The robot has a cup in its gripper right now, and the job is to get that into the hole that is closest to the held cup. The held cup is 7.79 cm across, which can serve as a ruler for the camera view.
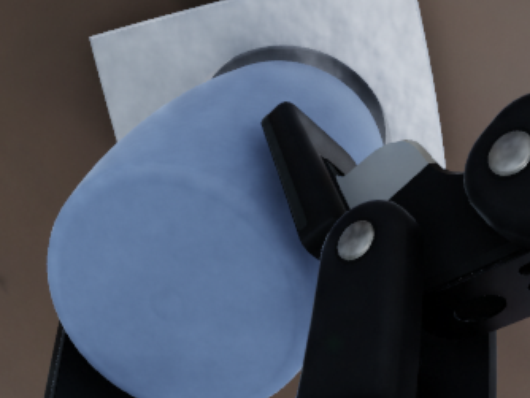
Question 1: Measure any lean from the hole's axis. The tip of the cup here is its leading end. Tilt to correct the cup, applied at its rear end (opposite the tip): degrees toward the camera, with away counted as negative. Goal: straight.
-2°

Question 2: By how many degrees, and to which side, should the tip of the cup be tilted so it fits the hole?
6° to the left

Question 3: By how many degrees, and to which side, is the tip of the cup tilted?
6° to the right

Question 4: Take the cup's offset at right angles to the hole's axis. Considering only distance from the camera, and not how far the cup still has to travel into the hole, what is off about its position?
It is too far from the camera
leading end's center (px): (278, 167)
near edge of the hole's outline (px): (314, 49)
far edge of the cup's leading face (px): (248, 257)
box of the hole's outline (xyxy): [178, 45, 391, 251]
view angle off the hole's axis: 18°
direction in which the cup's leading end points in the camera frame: [0.34, -0.11, 0.93]
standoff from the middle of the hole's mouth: 4.8 mm
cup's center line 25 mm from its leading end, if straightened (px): (270, 191)
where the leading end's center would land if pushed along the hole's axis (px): (279, 163)
